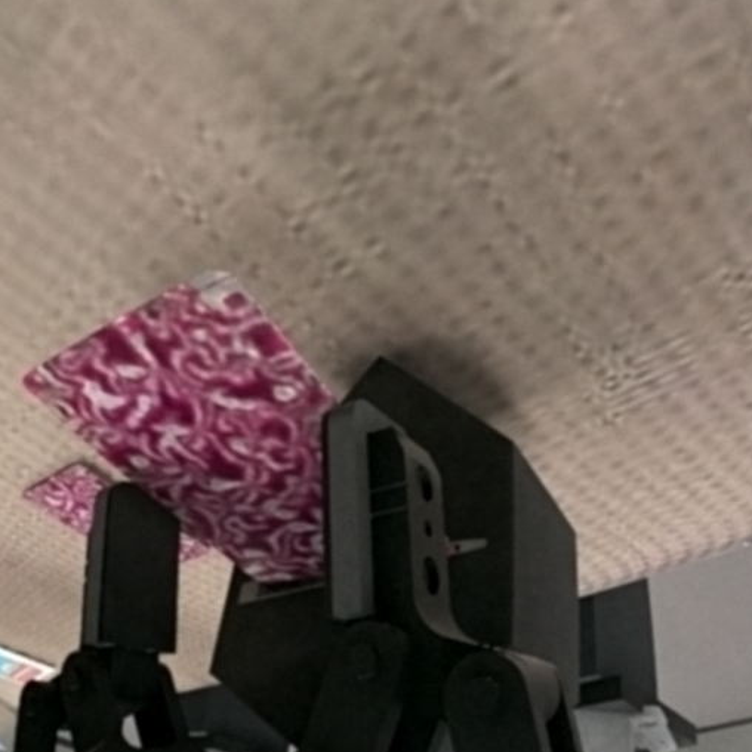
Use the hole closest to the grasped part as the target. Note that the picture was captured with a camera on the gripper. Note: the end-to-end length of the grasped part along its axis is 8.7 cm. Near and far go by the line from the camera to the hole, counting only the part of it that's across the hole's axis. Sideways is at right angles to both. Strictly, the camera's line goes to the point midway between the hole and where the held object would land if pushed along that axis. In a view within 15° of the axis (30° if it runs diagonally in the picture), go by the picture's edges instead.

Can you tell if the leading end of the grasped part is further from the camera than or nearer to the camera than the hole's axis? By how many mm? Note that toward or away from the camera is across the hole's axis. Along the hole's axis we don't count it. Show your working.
Leading end at [352, 570], hole at [349, 566]
Gap along the axis ≈ 1.8 mm
Pushed straight in, it lands at [356, 573]
Its miss has a component of 10.1 px nearer to the camera
Scale that way ≈ 2.75 px/mm
Offset = 10.1 / 2.75 = 3.7 mm
Answer: 3.7 mm nearer

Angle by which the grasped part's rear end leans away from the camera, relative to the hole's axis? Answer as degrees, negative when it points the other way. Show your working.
Leading end at [352, 570]
50 mm back along its center line: [228, 452]
If it were straight, that would be at [214, 465]
The difference has a component of 2.5 px nearer to the camera
At about 2.44 px/mm, that's 2.5 / 2.44 = 1.0 mm
Its rear end leans asin(1.0 / 50) = 1° that way, so its leading end points further from the camera
Answer: -1

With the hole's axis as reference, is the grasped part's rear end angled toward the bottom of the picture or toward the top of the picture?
up
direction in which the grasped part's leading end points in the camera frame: [0.54, 0.55, 0.64]
